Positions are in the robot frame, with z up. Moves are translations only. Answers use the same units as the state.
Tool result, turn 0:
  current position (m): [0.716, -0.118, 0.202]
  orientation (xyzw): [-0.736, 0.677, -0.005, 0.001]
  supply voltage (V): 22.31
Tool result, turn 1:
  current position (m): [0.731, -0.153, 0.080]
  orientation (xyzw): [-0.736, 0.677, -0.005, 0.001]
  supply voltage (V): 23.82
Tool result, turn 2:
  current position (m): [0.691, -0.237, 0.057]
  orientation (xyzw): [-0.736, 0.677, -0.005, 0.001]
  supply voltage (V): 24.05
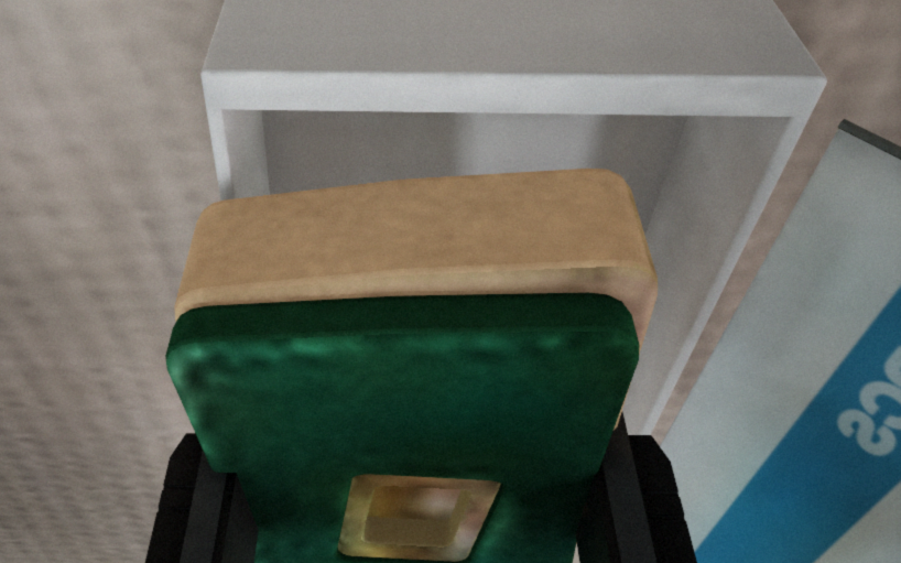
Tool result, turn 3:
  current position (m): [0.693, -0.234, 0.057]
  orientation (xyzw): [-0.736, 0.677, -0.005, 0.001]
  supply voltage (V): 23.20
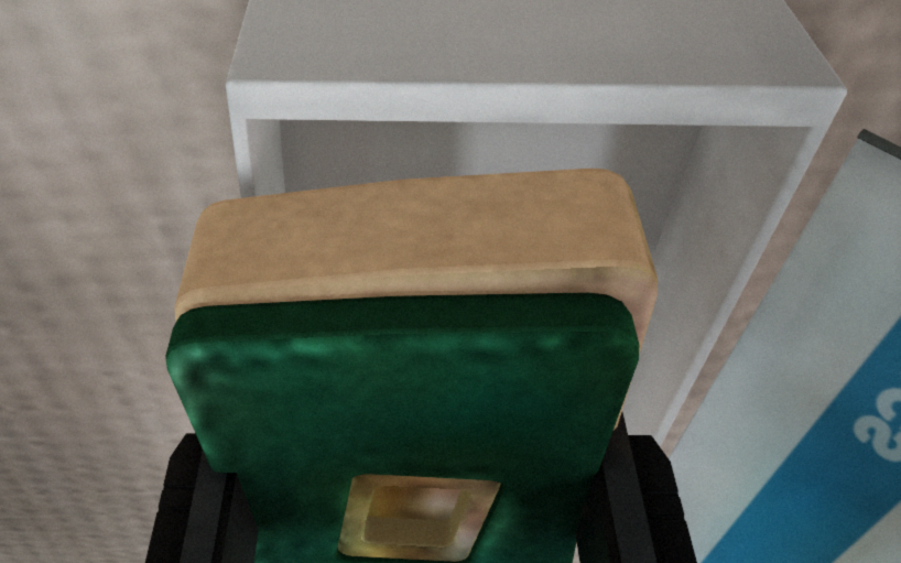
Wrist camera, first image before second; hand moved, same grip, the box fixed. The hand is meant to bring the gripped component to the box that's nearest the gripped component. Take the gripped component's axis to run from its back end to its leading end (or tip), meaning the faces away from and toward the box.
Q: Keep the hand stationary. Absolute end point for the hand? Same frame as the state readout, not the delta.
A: [0.693, -0.234, 0.057]
